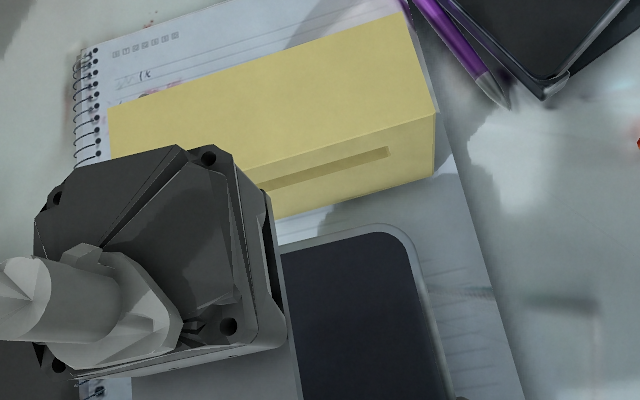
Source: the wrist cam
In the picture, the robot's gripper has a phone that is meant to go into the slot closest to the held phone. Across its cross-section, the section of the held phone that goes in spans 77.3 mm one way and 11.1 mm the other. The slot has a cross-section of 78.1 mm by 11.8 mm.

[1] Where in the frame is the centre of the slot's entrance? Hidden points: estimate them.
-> [298, 177]
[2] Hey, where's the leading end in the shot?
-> [311, 239]
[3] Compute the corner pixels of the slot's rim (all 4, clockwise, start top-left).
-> [206, 198], [388, 145], [391, 156], [218, 205]
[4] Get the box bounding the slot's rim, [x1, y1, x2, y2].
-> [206, 145, 391, 205]
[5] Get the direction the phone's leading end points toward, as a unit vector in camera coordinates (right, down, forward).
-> [-0.21, -0.94, 0.26]
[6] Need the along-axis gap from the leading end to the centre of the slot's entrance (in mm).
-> 27.5 mm
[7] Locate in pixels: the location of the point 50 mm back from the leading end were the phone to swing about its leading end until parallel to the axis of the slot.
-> [340, 369]
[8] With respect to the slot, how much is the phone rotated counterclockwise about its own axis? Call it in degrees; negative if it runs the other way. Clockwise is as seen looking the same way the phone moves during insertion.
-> -1.2
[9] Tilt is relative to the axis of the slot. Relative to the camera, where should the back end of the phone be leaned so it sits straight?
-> Toward the camera
